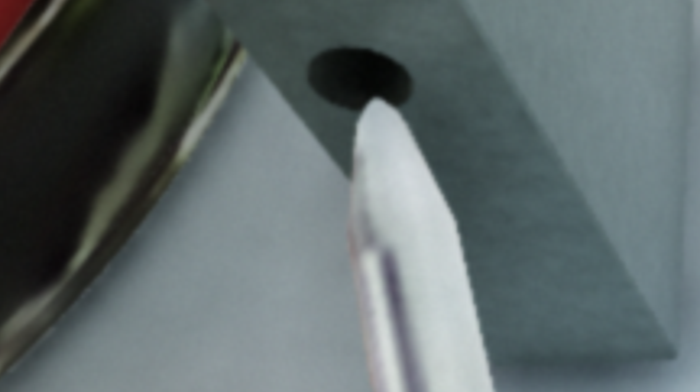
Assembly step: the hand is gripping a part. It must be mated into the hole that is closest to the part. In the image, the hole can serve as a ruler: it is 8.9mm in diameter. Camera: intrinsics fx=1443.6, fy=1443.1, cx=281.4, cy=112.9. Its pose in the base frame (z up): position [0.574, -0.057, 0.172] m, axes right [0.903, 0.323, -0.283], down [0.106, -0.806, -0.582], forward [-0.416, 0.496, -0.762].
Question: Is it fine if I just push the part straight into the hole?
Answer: Not yet. Swing the part's rear end 16° left and 10° to the far side, pivoting on its leading end. Move the part 1.6 mm left. Then push it straight in.
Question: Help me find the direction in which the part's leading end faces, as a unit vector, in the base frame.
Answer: [-0.45, 0.89, -0.06]
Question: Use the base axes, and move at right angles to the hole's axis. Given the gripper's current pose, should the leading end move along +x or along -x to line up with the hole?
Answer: -x
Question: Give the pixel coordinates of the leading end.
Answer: (375, 102)
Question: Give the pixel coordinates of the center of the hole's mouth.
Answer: (359, 80)
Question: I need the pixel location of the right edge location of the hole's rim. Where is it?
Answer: (413, 91)
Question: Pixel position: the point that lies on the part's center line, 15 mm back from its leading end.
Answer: (404, 249)
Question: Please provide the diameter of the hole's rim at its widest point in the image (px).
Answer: 110
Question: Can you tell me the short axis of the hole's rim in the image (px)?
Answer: 63
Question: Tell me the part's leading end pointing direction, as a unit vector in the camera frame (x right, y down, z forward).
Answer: [-0.10, -0.73, 0.67]
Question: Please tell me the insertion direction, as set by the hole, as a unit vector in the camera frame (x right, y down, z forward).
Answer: [0.19, -0.81, 0.55]
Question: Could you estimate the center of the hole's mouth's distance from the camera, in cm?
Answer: 11.9 cm
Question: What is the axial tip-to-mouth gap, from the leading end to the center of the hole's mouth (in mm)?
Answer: 2.0
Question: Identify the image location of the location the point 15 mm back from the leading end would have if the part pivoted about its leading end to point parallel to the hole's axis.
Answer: (345, 263)
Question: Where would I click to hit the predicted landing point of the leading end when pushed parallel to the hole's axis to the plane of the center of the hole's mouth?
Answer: (379, 82)
